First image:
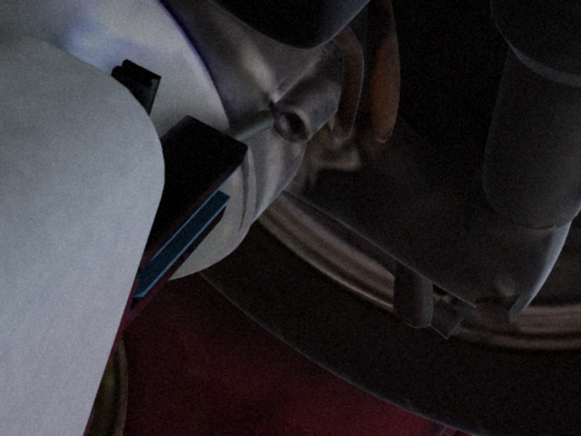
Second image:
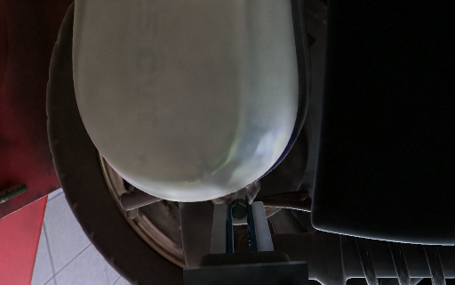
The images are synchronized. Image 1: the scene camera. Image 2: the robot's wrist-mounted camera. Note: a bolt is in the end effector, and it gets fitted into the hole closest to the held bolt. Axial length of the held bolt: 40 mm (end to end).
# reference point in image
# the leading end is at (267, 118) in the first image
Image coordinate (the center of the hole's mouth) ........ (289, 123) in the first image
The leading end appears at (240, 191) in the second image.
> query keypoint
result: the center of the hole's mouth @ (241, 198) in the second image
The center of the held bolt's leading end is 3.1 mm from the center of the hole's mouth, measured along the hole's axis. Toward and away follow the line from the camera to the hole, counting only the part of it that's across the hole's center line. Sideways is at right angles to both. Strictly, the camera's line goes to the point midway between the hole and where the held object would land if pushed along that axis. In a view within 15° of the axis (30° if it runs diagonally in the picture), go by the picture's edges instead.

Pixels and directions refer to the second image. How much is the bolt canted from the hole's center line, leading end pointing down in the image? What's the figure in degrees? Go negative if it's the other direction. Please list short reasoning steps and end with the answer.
Leading end at (240, 191)
30 mm back along its center line: (239, 206)
If it were straight, that would be at (227, 211)
The difference has a component of 6.0 px up in the image
At about 1.61 px/mm, that's 6.0 / 1.61 = 3.7 mm
Its tail end leans asin(3.7 / 30) = 7° that way, so its leading end points down in the image
So: 7

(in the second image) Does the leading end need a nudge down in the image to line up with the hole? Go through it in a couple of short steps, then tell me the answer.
Leading end at (240, 191), hole at (241, 198)
Gap along the axis ≈ 3.1 mm
Pushed straight in, it lands at (241, 189)
Its miss has a component of 8.6 px up in the image
Scale that way ≈ 1.41 px/mm
Offset = 8.6 / 1.41 = 6.1 mm
So: Yes

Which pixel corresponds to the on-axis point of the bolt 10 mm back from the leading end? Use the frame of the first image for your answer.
(247, 128)

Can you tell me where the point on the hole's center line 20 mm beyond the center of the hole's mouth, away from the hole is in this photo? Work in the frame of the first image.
(252, 161)

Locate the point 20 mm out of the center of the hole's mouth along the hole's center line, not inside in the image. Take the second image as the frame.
(233, 211)

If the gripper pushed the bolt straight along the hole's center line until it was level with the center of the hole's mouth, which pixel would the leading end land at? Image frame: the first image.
(273, 112)
